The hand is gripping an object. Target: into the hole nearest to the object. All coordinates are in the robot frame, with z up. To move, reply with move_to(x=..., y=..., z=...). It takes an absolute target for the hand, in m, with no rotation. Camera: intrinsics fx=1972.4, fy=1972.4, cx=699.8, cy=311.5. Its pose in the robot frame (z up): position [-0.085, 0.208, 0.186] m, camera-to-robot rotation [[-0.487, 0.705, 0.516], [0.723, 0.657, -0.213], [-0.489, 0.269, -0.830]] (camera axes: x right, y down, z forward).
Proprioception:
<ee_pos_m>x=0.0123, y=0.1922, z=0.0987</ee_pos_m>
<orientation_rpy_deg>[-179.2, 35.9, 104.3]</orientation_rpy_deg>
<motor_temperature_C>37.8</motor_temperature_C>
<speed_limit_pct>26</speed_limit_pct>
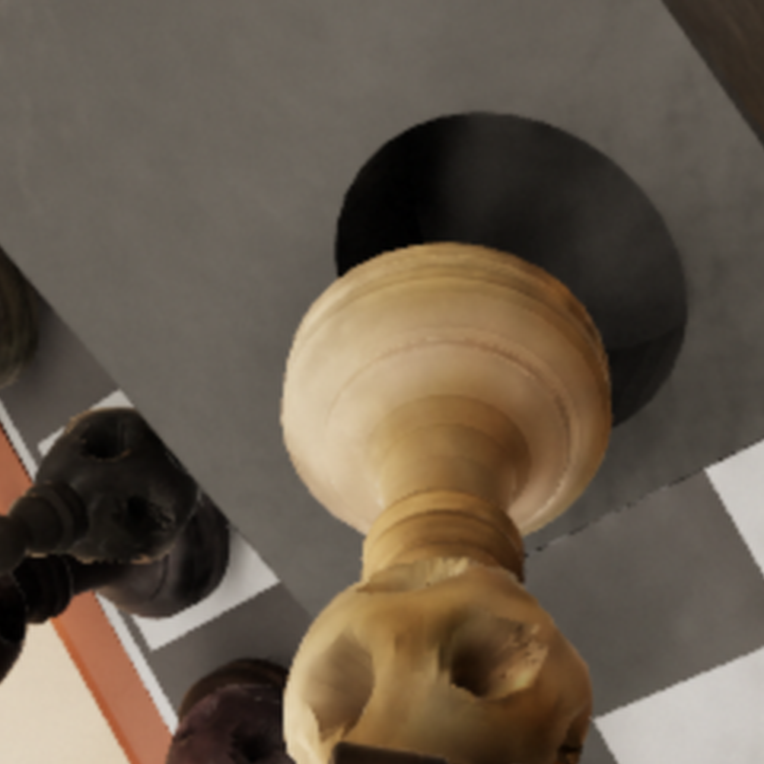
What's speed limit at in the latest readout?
26%

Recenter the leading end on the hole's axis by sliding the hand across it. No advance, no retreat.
move_to(x=0.0066, y=0.1919, z=0.0988)
